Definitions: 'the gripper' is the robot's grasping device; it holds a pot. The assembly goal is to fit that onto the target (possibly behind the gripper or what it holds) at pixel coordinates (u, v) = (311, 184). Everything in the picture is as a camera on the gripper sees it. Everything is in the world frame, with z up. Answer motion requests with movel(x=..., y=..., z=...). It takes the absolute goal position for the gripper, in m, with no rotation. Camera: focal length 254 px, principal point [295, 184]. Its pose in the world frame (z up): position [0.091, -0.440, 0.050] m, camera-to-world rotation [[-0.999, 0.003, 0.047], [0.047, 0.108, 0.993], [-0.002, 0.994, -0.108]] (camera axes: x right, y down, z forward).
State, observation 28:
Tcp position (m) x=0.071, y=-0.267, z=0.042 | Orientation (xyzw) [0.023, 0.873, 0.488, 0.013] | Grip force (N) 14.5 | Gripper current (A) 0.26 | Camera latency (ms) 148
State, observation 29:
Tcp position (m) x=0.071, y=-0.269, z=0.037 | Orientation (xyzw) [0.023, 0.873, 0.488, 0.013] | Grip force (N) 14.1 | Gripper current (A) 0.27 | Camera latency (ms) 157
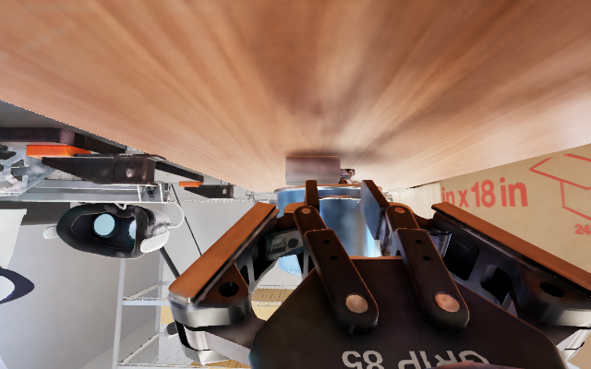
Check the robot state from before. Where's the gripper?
x=0.071, y=-0.269, z=0.037
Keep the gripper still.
movel(x=0.071, y=-0.269, z=0.037)
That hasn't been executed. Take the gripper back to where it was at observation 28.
movel(x=0.071, y=-0.267, z=0.042)
